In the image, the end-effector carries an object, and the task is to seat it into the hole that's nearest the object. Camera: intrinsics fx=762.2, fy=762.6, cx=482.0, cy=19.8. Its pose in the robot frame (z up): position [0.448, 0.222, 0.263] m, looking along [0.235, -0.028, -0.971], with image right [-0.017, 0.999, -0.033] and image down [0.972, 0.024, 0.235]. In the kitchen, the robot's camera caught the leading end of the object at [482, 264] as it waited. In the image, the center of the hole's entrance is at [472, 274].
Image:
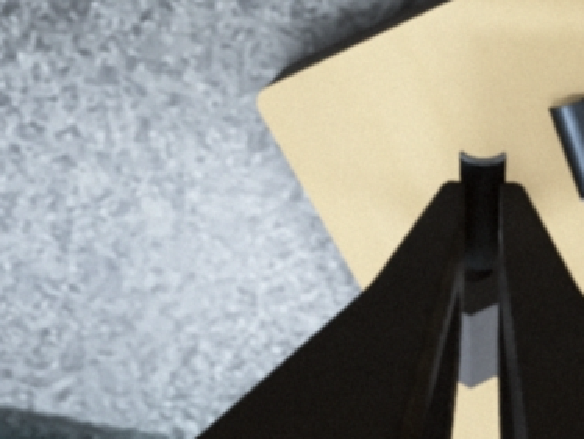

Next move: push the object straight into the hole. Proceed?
No. Shift the object 1.7 mm left and 4.5 mm farther from the camera. Then slide it straight in.
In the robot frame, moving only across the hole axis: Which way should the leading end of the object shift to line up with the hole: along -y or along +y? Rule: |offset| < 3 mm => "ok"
ok
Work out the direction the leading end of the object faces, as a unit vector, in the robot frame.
[0.93, 0.00, -0.36]
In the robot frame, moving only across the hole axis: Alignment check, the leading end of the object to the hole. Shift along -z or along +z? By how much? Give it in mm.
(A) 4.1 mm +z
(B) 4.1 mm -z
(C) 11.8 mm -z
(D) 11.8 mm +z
B
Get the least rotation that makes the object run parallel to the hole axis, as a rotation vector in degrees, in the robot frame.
[0, -1, 0]
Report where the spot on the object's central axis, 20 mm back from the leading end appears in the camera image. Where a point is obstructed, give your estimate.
[482, 176]
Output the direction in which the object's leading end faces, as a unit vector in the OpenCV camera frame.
[0.00, 0.82, 0.57]
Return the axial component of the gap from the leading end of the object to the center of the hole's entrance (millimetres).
8.3 mm
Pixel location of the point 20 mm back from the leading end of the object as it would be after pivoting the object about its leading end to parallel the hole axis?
[482, 175]
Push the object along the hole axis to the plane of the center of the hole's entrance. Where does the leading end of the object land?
[482, 297]
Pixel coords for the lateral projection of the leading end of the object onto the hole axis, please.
[471, 242]
